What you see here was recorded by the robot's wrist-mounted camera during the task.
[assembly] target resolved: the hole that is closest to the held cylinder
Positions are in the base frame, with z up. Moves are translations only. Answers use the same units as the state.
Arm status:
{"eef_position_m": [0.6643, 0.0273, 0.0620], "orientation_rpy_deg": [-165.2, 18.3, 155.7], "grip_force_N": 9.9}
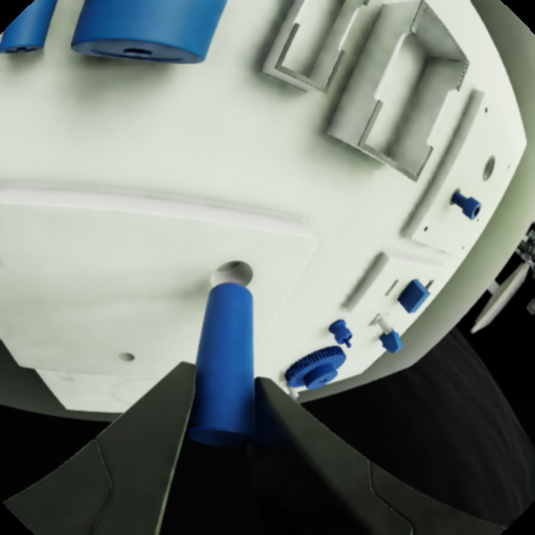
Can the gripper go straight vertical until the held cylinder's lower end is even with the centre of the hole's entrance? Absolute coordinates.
[0.6643, 0.0273, 0.0507]
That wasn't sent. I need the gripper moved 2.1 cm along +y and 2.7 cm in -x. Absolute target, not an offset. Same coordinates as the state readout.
[0.6373, 0.0483, 0.0620]
